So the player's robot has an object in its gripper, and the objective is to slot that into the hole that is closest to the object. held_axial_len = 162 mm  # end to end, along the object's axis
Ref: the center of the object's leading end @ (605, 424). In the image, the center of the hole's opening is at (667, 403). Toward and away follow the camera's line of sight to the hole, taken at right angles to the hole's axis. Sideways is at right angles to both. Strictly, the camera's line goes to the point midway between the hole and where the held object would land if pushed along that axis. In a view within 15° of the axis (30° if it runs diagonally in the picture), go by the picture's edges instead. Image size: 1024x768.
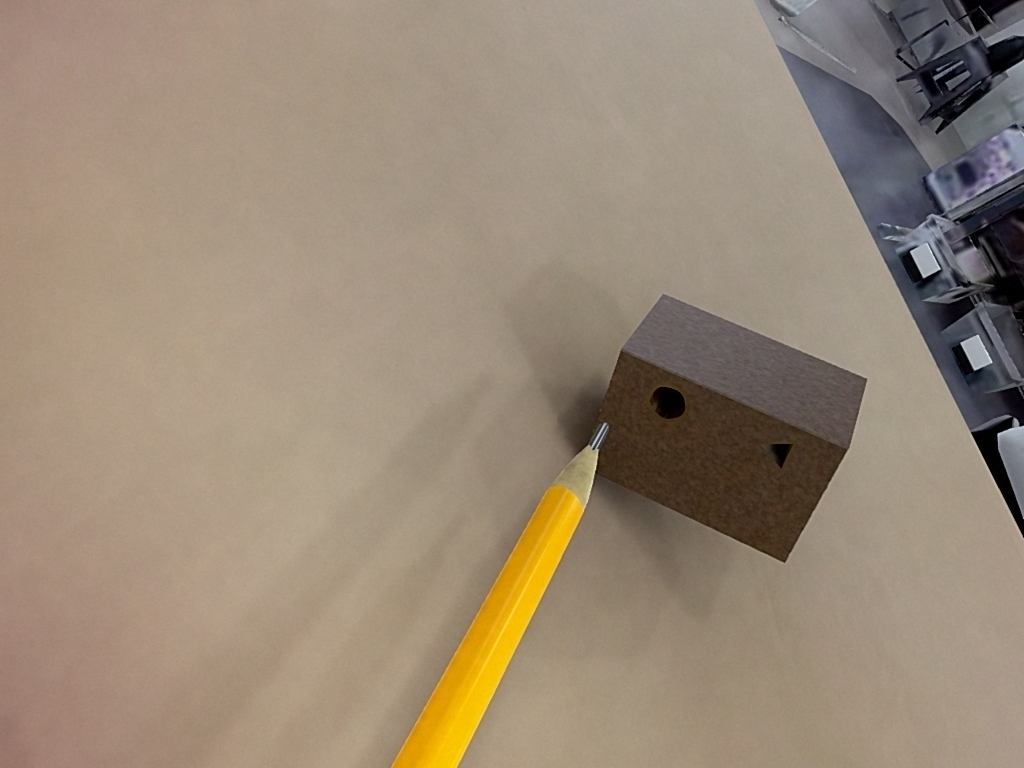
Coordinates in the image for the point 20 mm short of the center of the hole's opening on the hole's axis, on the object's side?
(636, 454)

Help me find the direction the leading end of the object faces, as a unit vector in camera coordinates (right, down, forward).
[0.36, -0.49, 0.80]

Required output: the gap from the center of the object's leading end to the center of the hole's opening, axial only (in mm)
16.2 mm

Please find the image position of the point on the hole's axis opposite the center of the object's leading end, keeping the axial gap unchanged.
(643, 443)

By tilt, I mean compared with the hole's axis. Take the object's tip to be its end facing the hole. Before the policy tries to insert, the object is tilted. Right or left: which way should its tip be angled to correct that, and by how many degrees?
Right, 4 degrees

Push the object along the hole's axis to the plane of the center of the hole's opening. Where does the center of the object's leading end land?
(632, 385)

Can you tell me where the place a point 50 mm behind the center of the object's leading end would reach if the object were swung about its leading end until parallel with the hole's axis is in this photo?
(491, 589)

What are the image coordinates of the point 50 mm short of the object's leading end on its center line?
(511, 602)
